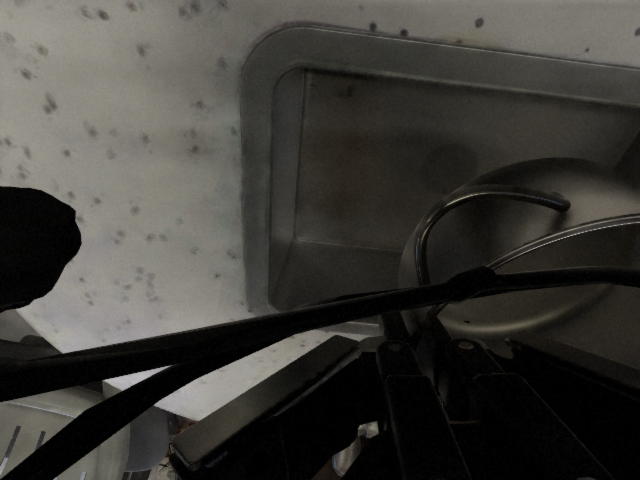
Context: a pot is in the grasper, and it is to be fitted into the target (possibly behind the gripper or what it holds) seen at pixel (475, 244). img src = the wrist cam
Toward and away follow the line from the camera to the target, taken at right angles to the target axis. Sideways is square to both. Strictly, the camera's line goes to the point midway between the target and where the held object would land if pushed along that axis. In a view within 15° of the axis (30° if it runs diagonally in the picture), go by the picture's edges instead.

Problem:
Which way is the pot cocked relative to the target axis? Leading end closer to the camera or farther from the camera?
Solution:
Farther

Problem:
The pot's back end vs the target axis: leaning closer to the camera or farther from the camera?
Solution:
Closer

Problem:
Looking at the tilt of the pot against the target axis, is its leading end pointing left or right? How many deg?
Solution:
Left, 4°

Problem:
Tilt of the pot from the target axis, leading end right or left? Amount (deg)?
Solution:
Left, 4°
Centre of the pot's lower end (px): (509, 256)
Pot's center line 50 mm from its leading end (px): (559, 332)
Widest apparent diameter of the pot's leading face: 221 px
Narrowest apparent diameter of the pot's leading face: 145 px
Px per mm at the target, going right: 2.0
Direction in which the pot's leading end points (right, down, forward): [0.00, -0.59, 0.81]
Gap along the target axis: 10.0 mm
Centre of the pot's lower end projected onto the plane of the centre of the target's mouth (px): (503, 243)
